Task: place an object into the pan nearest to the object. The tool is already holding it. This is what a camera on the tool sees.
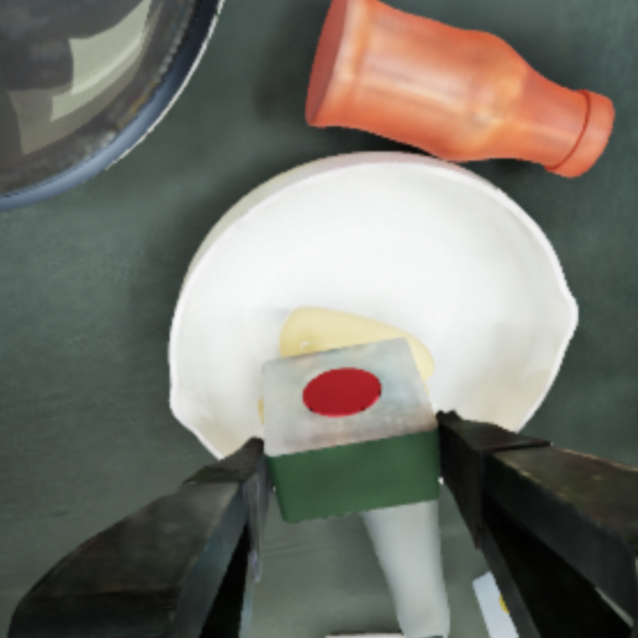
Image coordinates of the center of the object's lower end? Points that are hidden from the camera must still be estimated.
(338, 381)
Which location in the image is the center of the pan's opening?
(368, 363)
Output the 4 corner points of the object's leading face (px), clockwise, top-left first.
(261, 360), (406, 335), (410, 401), (276, 424)
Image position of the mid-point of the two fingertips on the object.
(348, 435)
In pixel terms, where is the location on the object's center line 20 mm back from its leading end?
(347, 430)
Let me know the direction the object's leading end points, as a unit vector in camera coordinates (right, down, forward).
[-0.06, -0.63, 0.77]
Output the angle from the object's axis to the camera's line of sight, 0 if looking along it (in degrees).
36
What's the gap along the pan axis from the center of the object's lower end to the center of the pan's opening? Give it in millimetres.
22 mm
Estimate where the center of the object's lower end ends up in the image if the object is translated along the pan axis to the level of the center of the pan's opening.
(329, 336)
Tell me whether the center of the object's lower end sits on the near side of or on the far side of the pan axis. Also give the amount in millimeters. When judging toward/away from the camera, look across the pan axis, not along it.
12 mm to the near side
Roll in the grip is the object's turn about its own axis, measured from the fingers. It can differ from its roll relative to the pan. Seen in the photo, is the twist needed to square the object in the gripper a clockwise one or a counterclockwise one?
It's a clockwise twist.
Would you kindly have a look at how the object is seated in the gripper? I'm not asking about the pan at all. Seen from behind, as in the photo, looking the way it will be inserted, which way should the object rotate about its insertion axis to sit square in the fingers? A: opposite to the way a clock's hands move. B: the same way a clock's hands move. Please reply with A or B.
B
